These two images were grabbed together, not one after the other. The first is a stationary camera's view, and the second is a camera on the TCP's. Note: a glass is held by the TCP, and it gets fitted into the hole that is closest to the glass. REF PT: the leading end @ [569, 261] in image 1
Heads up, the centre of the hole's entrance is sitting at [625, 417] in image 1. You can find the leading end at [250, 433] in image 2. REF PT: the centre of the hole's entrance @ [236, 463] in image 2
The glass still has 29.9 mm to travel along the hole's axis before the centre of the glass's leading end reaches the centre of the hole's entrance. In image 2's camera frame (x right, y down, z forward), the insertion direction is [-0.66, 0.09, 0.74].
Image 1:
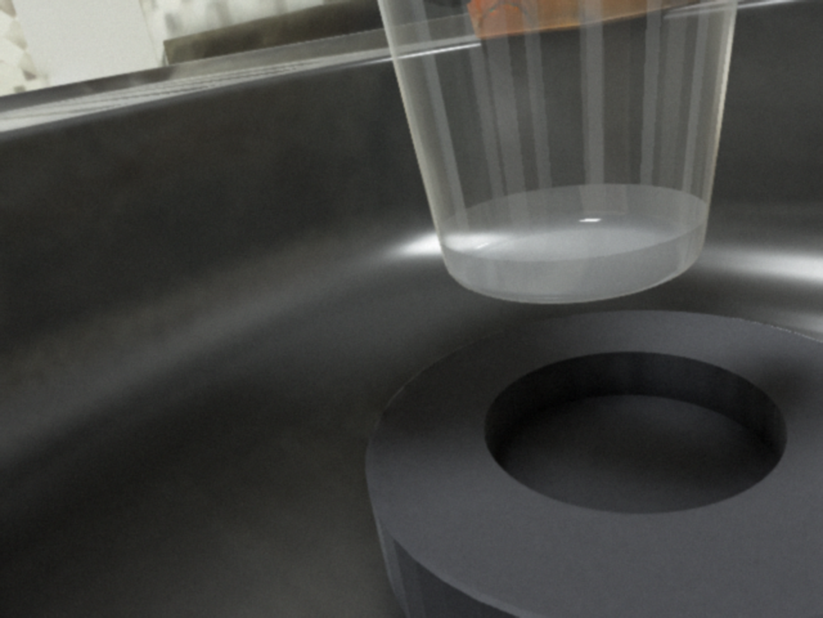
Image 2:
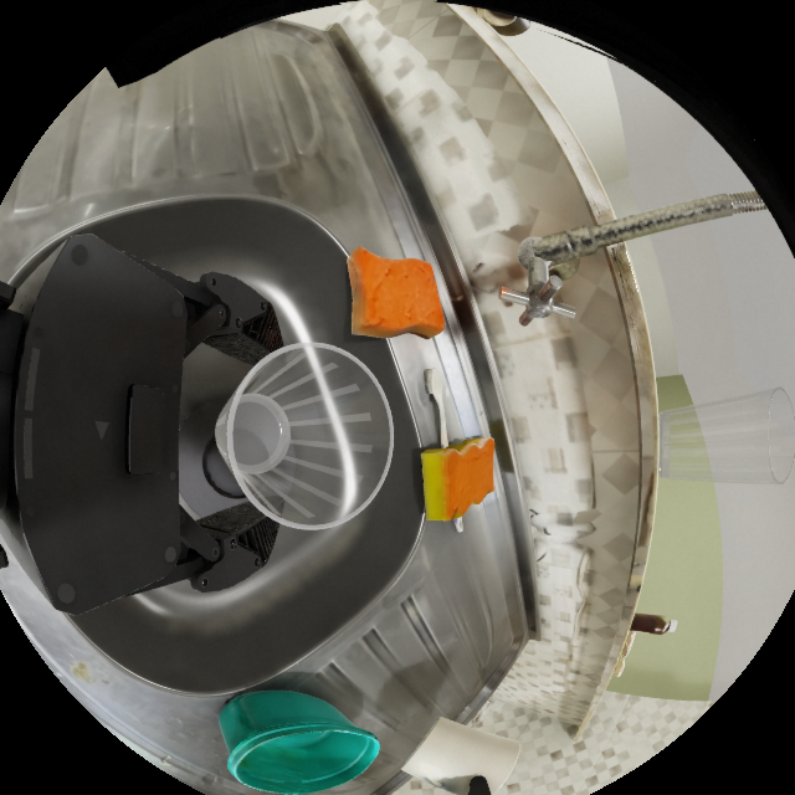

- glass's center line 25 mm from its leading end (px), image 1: [563, 163]
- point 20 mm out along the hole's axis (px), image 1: [621, 341]
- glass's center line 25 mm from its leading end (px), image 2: [258, 433]
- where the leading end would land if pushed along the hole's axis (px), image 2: [243, 433]
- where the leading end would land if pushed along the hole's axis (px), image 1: [577, 364]
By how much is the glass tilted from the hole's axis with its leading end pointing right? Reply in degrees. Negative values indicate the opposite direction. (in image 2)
-1
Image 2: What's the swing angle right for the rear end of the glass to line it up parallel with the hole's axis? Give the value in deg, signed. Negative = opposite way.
-1
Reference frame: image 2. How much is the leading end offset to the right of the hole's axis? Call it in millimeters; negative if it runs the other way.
+6
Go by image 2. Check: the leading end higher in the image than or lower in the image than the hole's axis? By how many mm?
28 mm higher
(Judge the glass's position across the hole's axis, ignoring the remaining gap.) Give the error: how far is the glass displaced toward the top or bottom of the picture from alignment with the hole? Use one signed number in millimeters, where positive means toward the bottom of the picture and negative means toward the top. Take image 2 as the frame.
-28 mm
